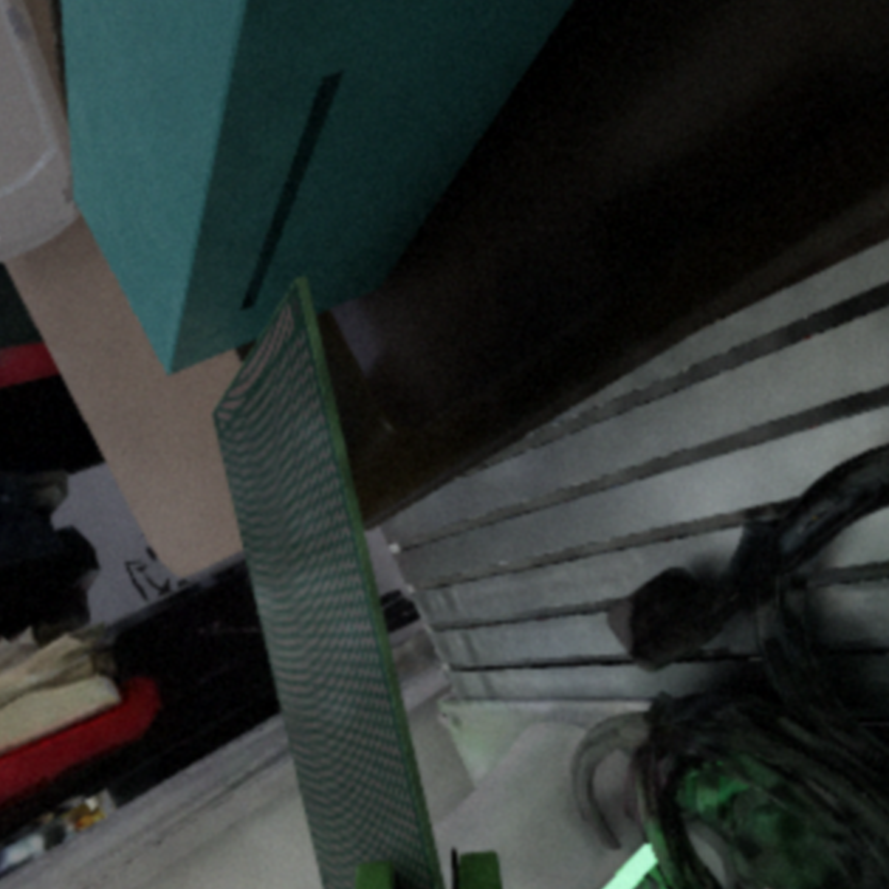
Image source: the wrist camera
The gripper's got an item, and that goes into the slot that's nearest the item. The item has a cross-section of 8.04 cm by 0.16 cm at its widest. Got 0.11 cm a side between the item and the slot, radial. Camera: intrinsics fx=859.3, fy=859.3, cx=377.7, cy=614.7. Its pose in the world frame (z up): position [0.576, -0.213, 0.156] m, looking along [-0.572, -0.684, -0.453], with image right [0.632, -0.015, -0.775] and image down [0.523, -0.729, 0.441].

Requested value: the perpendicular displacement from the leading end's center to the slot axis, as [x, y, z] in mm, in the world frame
[4.6, 4.7, -17.1]

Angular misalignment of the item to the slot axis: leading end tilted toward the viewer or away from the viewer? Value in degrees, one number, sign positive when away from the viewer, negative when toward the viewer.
2.0

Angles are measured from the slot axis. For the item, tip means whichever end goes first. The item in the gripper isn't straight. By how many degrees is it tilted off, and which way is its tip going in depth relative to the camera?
2.0°, tip away from the camera

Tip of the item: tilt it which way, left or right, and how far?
14.7° to the left

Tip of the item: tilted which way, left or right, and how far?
14.7° to the right

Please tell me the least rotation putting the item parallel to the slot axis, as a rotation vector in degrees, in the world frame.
[10, 10, 6]

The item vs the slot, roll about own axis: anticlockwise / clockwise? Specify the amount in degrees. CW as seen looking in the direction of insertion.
1.2 degrees clockwise

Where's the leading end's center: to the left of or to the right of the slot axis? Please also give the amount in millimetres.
18.1 mm left

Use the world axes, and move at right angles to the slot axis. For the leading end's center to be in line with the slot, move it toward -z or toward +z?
-z

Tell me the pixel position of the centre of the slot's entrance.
(280, 218)

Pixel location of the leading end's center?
(248, 359)

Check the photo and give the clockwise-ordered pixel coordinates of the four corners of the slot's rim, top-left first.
(322, 76), (344, 70), (253, 305), (239, 311)

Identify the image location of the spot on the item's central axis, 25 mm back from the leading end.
(277, 486)

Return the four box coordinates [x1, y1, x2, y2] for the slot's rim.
[239, 70, 344, 311]

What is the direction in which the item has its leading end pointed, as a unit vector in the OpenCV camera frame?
[-0.22, -0.97, -0.05]

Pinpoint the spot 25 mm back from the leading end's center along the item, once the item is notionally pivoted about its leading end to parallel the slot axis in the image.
(308, 474)

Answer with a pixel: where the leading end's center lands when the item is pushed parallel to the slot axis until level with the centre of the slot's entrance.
(195, 258)

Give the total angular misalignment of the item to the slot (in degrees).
14.9
